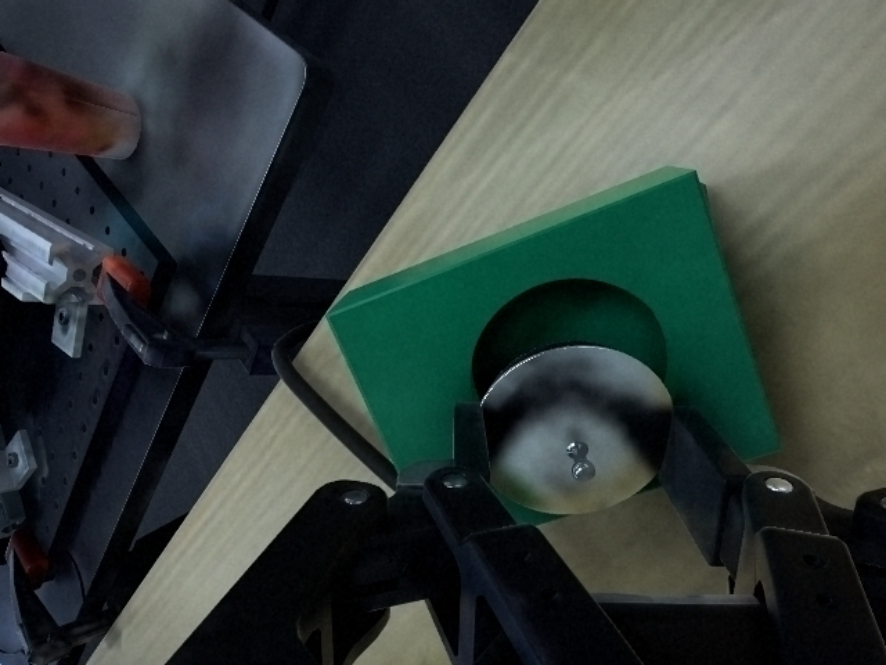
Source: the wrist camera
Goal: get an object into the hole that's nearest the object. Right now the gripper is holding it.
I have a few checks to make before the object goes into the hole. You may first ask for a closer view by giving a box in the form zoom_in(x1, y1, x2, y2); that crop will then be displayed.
zoom_in(280, 90, 730, 540)
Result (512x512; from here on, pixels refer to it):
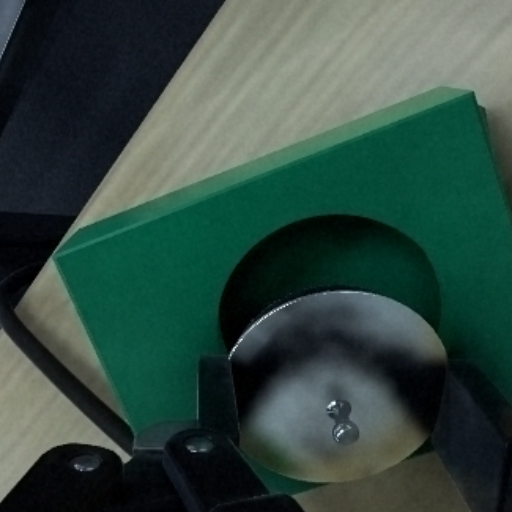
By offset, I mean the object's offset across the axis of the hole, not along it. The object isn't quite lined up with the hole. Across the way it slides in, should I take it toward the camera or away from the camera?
toward
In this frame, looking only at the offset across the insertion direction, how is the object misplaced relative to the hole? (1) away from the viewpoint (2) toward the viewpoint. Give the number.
1
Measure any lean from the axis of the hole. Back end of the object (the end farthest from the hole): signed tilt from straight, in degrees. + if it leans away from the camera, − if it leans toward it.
11°
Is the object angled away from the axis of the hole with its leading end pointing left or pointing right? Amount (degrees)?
1° left
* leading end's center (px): (328, 373)
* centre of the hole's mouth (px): (333, 329)
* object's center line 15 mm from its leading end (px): (340, 412)
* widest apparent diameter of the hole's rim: 237 px
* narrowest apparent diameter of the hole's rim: 219 px
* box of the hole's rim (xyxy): [217, 214, 453, 434]
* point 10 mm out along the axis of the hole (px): (337, 344)
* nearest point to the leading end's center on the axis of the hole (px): (335, 336)
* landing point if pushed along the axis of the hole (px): (326, 365)
